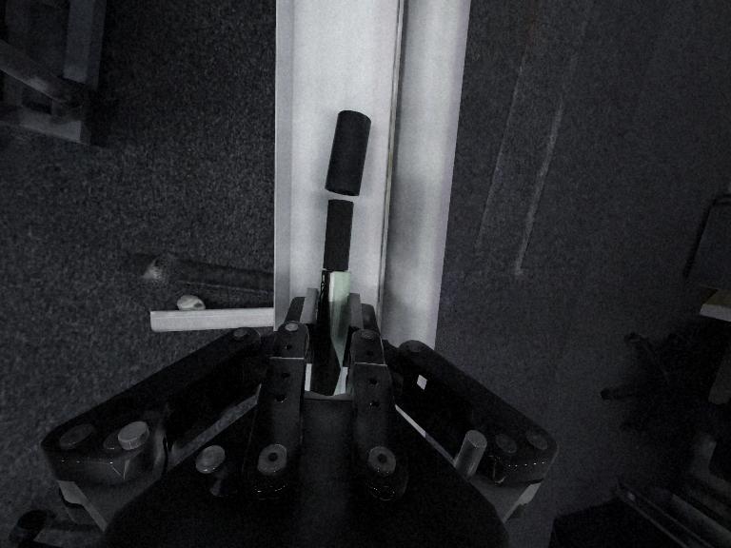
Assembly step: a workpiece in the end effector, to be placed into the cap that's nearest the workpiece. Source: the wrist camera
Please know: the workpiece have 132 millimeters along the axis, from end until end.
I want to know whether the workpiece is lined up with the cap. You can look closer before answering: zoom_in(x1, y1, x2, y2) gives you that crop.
zoom_in(290, 150, 420, 280)
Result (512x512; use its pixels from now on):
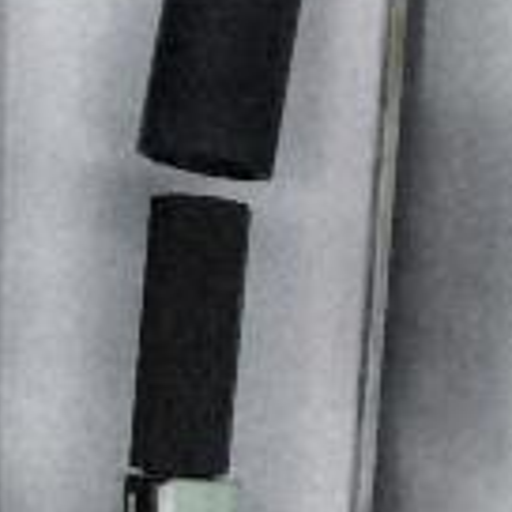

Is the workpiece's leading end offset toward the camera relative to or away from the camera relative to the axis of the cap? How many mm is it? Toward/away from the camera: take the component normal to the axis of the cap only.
Can't tell exactly from this view: probably between 7 mm toward and 8 mm away. I'd look again from closer, or from another side.

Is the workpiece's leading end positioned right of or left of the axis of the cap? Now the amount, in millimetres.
right, 1 mm

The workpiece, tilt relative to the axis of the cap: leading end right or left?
left

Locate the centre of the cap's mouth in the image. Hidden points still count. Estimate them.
[203, 166]

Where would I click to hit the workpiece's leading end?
[201, 203]

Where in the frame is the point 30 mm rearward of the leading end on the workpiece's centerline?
[182, 426]

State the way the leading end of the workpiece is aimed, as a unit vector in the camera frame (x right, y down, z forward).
[0.09, -0.99, -0.08]

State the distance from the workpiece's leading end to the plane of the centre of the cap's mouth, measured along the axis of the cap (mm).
5 mm

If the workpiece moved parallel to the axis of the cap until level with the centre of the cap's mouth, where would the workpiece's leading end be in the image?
[208, 163]

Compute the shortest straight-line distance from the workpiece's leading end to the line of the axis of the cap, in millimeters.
4 mm
